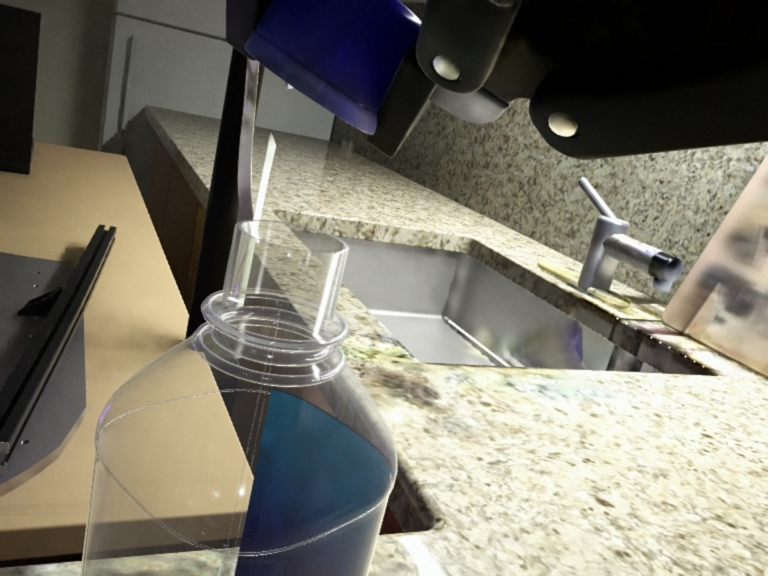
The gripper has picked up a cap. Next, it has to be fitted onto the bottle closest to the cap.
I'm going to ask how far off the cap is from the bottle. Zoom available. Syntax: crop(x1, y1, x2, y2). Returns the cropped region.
crop(40, 0, 470, 430)
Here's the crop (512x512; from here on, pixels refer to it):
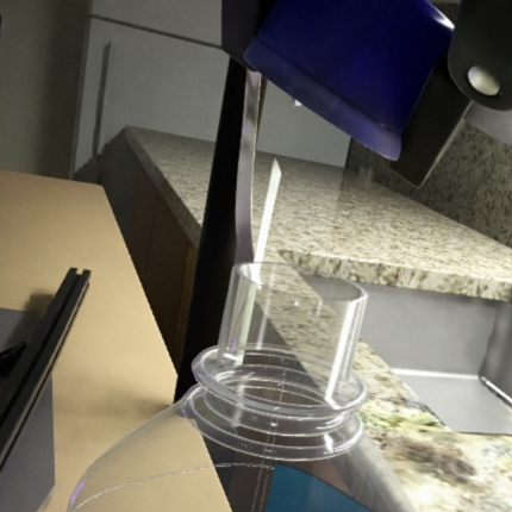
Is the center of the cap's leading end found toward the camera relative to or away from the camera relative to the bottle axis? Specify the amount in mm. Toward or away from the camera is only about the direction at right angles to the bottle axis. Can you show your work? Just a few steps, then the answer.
Bottom at (321,110), bottle at (301,281)
Gap along the axis ≈ 30.6 mm
Pushed straight on, it lands at (289,281)
Its miss has a component of 2.5 px toward the camera
Scale that way ≈ 1.25 px/mm
Offset = 2.5 / 1.25 = 2.0 mm
Answer: toward, 2.0 mm
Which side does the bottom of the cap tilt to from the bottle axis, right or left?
left
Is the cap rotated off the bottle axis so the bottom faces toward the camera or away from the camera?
away
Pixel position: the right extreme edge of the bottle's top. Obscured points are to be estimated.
(368,294)
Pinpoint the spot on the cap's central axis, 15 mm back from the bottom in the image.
(369,32)
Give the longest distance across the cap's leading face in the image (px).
185 px
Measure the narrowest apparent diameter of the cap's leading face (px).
12 px
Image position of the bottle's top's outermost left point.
(231,267)
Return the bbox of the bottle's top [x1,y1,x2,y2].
[231, 261, 368, 302]
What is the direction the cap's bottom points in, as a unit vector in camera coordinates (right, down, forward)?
[-0.56, 0.80, 0.24]
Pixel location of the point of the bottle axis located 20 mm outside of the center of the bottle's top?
(321,173)
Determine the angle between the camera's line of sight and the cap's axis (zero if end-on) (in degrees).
86°
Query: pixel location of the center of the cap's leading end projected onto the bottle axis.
(333,112)
